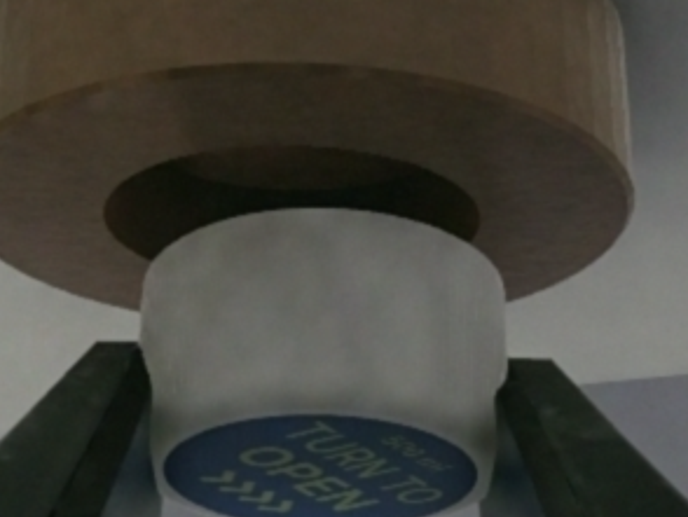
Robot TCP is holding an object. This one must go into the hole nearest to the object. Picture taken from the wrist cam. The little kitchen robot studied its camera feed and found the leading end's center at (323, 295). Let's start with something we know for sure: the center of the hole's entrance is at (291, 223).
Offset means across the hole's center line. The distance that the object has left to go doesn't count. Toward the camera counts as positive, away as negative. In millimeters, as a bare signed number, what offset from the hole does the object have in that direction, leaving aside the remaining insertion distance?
-4.3
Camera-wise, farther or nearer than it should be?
Farther
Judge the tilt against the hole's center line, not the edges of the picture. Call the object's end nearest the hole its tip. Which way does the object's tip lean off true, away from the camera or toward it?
Away
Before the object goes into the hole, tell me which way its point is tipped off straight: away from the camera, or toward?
Away
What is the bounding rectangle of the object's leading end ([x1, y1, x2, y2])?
[143, 206, 504, 369]
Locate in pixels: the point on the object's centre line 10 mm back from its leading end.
(321, 406)
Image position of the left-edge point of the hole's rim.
(103, 220)
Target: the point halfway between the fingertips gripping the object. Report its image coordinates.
(320, 335)
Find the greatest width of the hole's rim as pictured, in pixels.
377
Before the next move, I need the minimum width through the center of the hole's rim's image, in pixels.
141
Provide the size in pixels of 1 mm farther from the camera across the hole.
4.5
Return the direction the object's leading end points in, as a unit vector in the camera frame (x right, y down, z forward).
[0.02, -0.84, 0.55]
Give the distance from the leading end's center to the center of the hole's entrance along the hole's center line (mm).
4.7
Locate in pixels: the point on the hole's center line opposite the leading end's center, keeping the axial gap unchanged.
(290, 276)
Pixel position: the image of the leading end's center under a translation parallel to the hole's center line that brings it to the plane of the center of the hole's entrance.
(323, 242)
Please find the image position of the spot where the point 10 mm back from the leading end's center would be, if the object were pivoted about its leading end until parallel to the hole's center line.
(322, 411)
